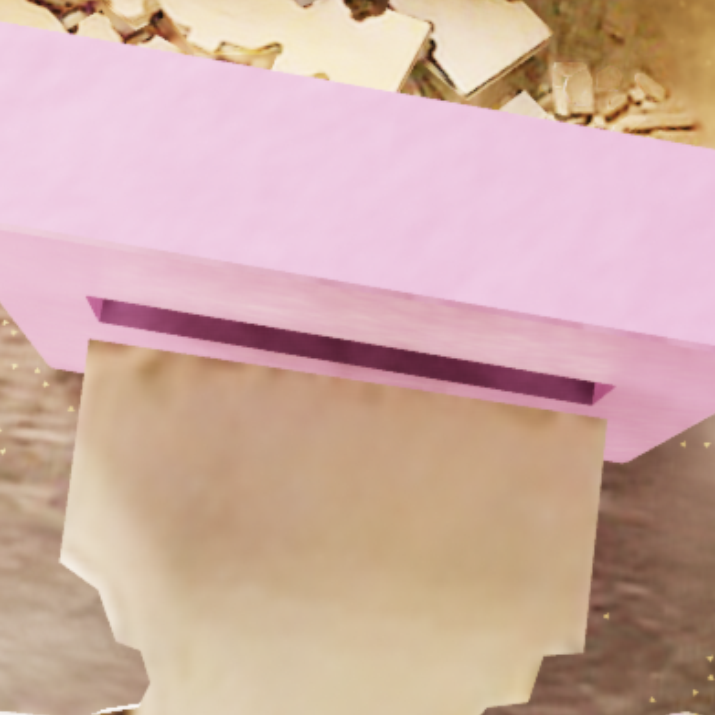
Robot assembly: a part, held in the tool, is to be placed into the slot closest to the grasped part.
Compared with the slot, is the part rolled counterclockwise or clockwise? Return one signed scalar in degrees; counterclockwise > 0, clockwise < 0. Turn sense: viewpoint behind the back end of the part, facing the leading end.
0
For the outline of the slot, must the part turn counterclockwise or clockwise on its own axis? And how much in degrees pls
0°
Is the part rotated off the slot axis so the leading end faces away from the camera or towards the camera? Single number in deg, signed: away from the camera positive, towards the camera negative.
1
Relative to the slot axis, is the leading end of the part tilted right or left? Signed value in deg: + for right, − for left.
-1
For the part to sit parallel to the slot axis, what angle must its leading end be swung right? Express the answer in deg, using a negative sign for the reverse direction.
1
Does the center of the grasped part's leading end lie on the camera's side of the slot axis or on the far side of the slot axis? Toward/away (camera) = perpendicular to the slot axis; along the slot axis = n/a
Camera's side
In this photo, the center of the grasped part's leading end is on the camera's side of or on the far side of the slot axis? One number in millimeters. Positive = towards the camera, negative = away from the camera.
4.1
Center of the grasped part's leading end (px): (348, 385)
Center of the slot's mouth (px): (350, 353)
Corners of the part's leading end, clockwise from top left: (89, 335), (607, 416), (586, 432), (99, 356)
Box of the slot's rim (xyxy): [84, 295, 617, 405]
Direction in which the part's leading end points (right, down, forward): [0.14, -0.98, 0.16]
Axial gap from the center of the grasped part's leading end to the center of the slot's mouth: 5.1 mm
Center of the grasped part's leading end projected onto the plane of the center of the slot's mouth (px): (354, 347)
